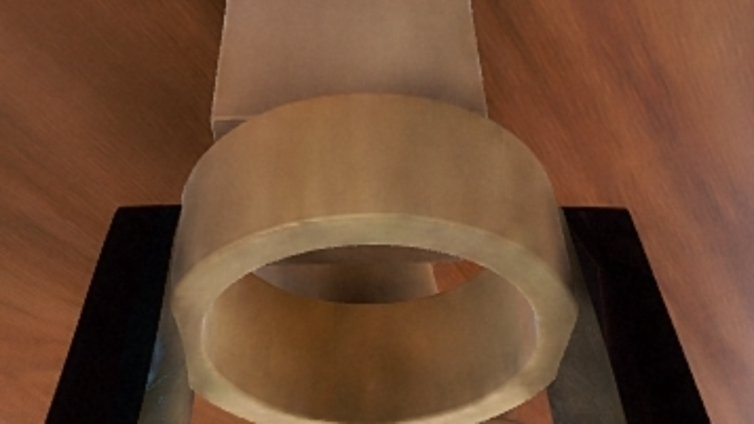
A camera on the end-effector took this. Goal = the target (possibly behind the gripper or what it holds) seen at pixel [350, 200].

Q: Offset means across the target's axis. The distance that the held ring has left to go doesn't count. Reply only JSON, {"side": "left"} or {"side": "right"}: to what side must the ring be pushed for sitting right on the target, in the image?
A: {"side": "left"}

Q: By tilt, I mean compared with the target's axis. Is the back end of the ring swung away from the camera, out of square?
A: No

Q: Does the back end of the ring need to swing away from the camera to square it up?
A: Yes

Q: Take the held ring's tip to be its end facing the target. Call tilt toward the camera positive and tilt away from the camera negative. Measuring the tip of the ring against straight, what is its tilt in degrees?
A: -4°
